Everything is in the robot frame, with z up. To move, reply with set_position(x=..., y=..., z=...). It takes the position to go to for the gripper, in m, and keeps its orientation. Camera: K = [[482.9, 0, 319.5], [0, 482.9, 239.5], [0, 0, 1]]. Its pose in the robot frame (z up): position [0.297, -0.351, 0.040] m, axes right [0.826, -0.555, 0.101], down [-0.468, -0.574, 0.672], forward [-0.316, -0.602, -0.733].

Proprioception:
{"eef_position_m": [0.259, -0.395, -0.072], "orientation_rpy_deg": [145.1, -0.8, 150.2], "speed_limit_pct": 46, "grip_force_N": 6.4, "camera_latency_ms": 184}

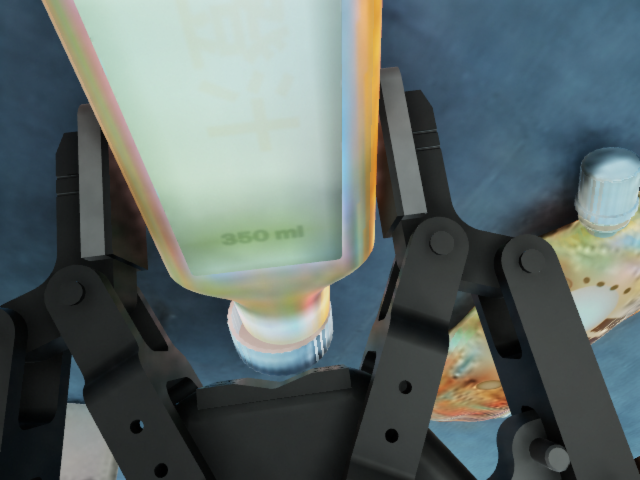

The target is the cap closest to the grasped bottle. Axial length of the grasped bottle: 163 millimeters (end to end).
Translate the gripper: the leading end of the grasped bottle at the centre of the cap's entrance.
set_position(x=0.252, y=-0.401, z=-0.077)
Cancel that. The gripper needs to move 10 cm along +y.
set_position(x=0.259, y=-0.295, z=-0.072)
